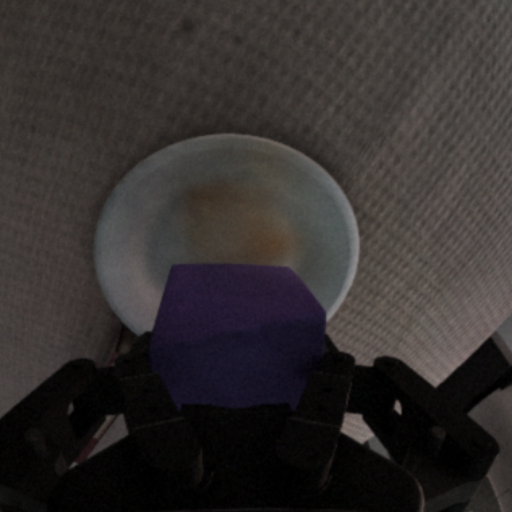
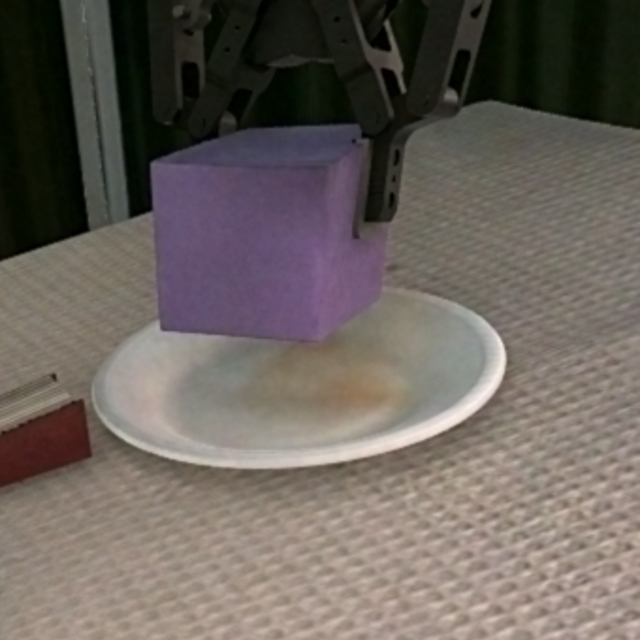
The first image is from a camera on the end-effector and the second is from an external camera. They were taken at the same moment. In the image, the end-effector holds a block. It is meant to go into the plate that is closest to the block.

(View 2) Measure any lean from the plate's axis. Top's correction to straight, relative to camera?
6° toward the camera.

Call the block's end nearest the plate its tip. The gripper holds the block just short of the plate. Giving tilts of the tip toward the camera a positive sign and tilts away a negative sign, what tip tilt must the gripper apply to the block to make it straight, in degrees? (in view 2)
-6°

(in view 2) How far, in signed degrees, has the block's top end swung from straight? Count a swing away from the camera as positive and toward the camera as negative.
+6°

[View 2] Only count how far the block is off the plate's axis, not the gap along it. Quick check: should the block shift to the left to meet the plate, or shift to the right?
It should shift to the right.

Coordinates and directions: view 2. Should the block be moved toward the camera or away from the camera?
away from the camera

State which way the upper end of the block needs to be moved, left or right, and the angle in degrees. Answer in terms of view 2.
Left, 2 degrees
